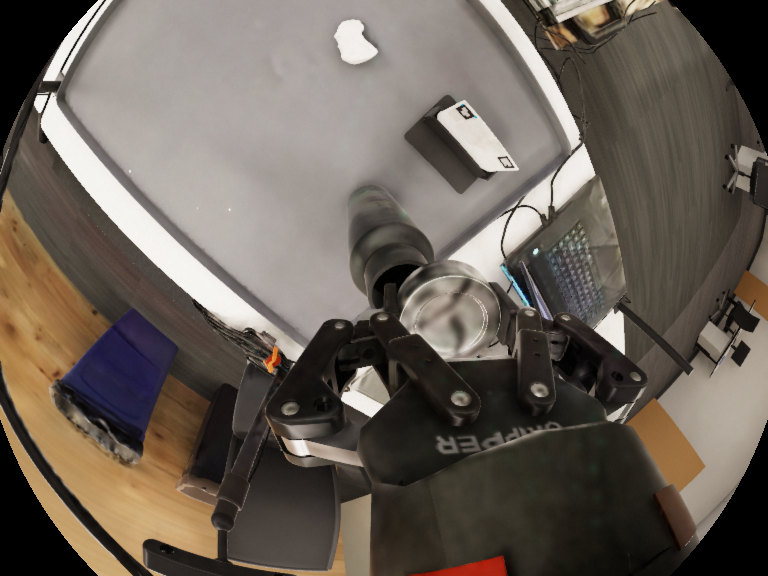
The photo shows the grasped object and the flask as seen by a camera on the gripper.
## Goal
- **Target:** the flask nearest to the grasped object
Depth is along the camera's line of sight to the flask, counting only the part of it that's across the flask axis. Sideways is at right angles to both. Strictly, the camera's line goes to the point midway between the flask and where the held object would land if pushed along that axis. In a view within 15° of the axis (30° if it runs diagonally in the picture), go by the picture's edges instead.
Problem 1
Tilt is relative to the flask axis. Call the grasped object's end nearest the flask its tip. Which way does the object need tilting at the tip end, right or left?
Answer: Left

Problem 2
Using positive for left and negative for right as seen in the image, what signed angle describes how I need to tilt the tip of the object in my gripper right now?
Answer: 6°

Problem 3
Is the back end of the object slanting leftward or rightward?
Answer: It slants leftward.

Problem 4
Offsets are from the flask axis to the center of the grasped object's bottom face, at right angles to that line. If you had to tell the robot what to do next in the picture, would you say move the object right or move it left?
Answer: I'd say move it left.

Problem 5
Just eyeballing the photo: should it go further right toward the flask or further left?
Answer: It should go further left.

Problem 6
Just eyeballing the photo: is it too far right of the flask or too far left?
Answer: It's too far right.

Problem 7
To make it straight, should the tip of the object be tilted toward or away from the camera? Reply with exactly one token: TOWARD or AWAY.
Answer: TOWARD
